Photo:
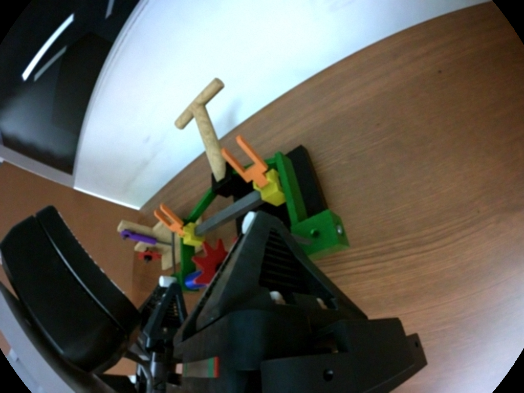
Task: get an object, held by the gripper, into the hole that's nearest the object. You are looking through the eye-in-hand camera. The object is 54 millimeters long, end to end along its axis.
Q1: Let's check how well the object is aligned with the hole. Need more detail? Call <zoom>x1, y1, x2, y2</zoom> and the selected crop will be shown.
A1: <zoom>250, 200, 350, 300</zoom>
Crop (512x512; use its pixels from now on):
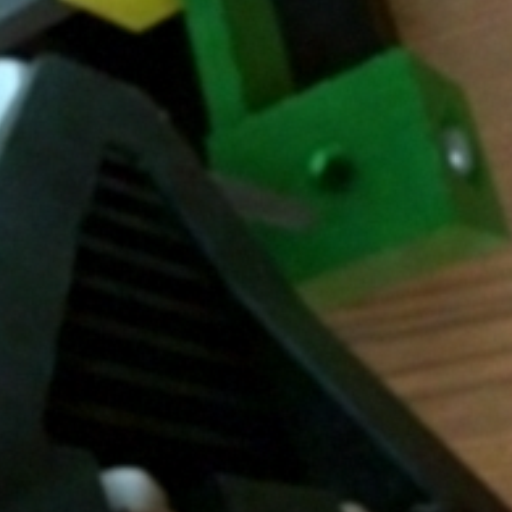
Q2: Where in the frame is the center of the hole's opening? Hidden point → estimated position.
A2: (334, 172)
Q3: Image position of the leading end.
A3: (317, 220)
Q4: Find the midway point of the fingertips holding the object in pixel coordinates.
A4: (40, 125)
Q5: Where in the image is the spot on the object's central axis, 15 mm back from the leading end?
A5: (239, 197)
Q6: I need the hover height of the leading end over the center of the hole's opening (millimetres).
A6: 3.9 mm
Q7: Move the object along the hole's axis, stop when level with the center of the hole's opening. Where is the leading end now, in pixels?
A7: (329, 223)
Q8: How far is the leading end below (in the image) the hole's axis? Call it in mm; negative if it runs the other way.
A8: 7.4
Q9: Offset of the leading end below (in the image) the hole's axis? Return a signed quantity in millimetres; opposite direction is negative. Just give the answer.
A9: 7.4
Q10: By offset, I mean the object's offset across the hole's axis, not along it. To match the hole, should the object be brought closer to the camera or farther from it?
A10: Farther
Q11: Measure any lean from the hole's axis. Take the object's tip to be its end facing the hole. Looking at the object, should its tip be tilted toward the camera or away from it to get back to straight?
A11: away
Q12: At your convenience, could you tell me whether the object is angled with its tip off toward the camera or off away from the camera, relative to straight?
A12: Toward
